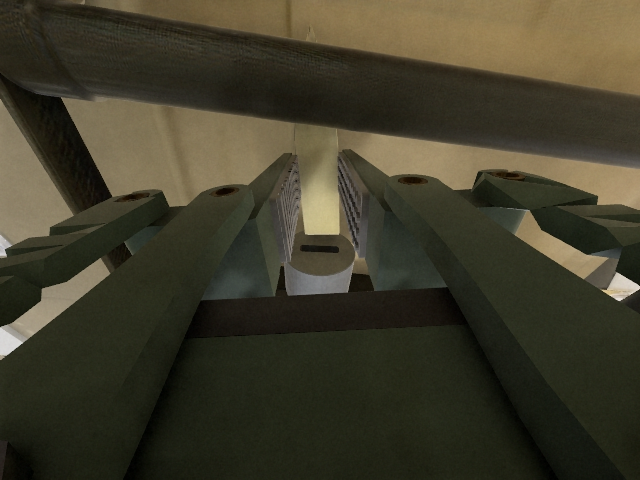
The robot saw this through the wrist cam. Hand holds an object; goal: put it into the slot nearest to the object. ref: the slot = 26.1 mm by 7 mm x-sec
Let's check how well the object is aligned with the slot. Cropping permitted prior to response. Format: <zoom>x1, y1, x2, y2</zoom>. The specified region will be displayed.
<zoom>210, 40, 430, 260</zoom>
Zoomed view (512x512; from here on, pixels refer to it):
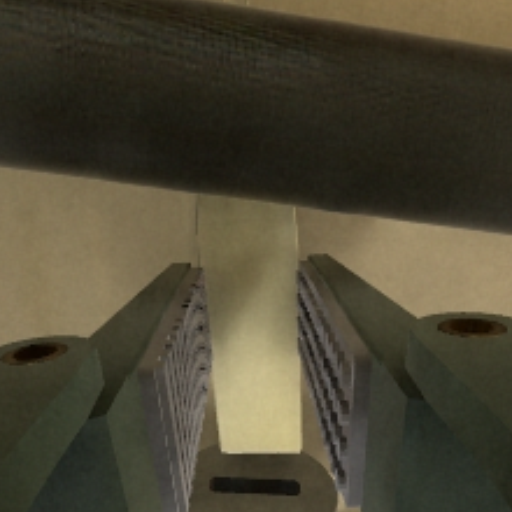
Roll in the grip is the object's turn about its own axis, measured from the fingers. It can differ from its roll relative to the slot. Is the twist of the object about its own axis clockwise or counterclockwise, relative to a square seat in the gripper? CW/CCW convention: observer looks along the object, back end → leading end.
Clockwise
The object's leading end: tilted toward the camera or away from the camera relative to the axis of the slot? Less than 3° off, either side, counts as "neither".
Toward
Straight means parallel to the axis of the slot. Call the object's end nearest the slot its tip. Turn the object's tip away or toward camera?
away
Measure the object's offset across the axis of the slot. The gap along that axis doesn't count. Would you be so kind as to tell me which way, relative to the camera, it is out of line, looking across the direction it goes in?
Away from the camera
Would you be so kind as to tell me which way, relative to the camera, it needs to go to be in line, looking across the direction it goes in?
Toward the camera
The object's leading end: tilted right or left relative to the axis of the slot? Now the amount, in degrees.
Right, 7°
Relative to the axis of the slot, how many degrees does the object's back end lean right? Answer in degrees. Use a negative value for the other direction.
-7
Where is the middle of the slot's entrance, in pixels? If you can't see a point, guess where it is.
(255, 486)
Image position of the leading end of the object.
(261, 451)
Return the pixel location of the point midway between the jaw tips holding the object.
(252, 313)
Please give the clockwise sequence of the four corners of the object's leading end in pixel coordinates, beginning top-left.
(222, 448), (301, 447), (301, 453), (220, 455)
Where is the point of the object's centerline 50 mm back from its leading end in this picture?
(249, 261)
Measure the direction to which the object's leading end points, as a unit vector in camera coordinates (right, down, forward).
[0.06, 0.85, 0.52]
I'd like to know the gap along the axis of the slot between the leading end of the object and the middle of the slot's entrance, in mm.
10.5 mm
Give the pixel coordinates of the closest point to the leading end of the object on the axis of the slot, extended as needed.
(257, 456)
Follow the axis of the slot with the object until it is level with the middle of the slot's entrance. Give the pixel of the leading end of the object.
(259, 480)
